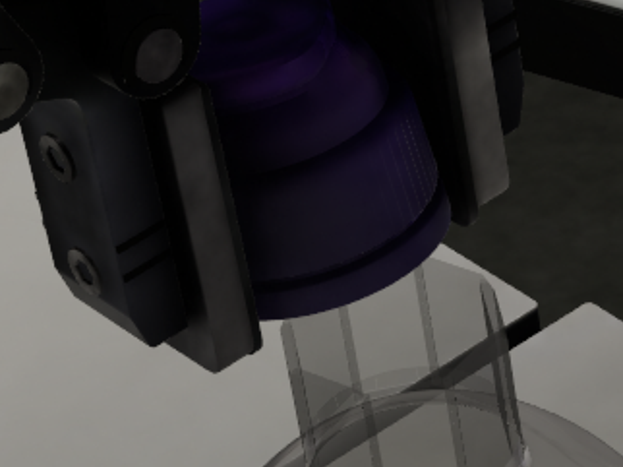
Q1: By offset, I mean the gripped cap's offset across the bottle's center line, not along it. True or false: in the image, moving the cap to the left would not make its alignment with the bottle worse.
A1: False

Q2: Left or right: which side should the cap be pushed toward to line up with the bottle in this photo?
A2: right

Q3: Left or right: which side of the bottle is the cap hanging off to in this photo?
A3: left

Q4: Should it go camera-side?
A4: No.

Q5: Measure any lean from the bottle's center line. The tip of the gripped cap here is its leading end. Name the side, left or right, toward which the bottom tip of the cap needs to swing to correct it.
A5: left

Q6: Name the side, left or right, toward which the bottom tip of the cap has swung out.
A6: right

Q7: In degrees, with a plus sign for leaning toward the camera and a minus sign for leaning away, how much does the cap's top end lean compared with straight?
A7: -10°

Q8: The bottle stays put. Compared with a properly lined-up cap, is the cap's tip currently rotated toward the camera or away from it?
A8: The tip is rotated 10° toward the camera.
